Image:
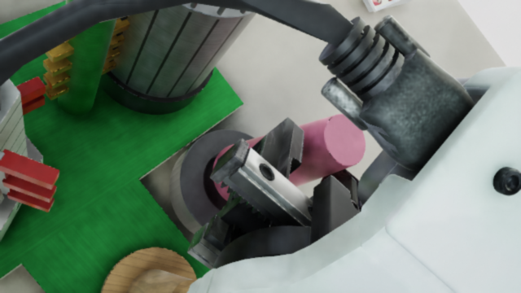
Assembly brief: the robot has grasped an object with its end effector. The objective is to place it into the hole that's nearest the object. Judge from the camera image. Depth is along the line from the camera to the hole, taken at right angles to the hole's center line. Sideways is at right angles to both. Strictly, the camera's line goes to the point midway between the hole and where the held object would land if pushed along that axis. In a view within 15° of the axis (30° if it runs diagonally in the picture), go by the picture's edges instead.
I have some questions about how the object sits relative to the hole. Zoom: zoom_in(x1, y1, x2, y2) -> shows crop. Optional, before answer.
zoom_in(170, 33, 430, 293)
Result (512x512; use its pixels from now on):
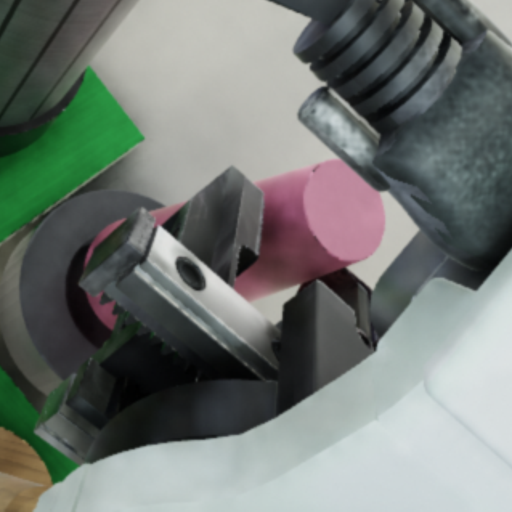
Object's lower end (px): (140, 278)
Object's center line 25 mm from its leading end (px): (176, 266)
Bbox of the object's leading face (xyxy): [83, 218, 193, 340]
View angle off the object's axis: 28.1 degrees
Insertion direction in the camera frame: [-0.46, 0.30, 0.84]
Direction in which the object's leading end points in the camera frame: [-0.49, 0.21, 0.85]
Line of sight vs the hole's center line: 27.5 degrees
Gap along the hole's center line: 6 mm
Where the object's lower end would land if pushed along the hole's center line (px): (133, 282)
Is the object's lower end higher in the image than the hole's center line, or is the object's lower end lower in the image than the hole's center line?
Higher
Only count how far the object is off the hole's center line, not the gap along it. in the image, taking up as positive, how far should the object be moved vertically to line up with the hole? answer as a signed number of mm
-2 mm
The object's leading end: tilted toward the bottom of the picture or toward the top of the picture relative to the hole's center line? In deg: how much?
5.0 degrees up
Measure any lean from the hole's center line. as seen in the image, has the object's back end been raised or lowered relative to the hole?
it's been lowered.
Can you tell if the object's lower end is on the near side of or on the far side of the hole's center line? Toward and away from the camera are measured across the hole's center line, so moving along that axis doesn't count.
Far side
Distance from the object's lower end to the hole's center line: 4 mm
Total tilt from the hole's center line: 5.1 degrees
